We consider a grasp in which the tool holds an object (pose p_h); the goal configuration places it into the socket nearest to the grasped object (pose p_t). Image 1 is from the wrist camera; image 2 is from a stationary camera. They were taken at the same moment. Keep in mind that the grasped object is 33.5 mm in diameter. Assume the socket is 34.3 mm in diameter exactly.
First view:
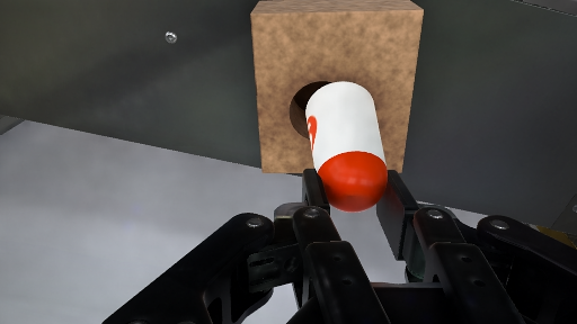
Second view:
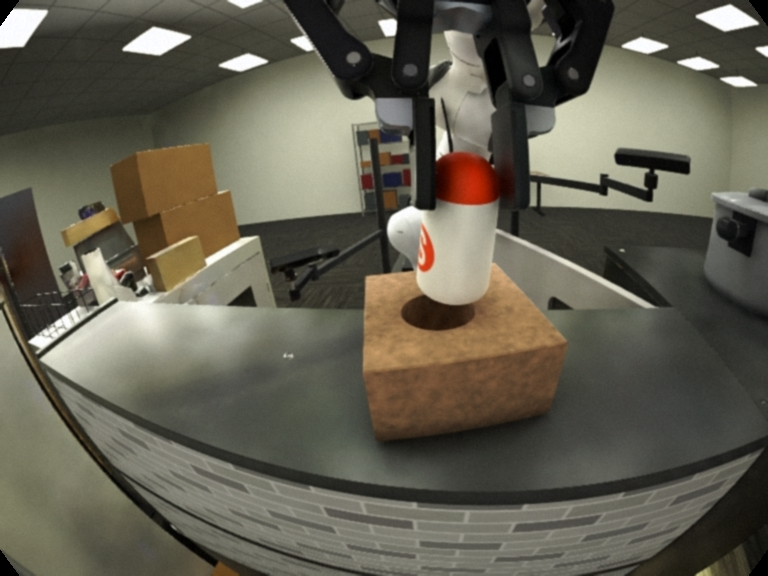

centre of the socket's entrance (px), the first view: [321, 112]
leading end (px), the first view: [339, 107]
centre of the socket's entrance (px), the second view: [438, 309]
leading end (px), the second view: [452, 283]
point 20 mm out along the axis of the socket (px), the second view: [437, 269]
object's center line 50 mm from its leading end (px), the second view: [463, 180]
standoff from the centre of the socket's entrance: 9 mm
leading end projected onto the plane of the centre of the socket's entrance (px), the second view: [452, 301]
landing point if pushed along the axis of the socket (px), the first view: [337, 100]

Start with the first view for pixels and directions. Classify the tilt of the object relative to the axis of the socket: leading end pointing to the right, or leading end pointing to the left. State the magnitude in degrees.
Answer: left, 0.9°

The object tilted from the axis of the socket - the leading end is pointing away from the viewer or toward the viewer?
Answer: toward

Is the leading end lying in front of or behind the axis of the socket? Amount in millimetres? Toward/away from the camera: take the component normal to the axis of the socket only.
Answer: in front, 5 mm

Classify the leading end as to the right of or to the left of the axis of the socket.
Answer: right

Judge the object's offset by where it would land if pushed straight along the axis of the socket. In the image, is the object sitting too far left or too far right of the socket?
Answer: Right

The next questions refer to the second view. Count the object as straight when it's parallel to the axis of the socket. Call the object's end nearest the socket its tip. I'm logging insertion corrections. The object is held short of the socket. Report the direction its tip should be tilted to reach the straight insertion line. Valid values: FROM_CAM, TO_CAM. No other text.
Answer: TO_CAM

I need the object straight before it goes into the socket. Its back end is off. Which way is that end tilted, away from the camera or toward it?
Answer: Toward the camera.
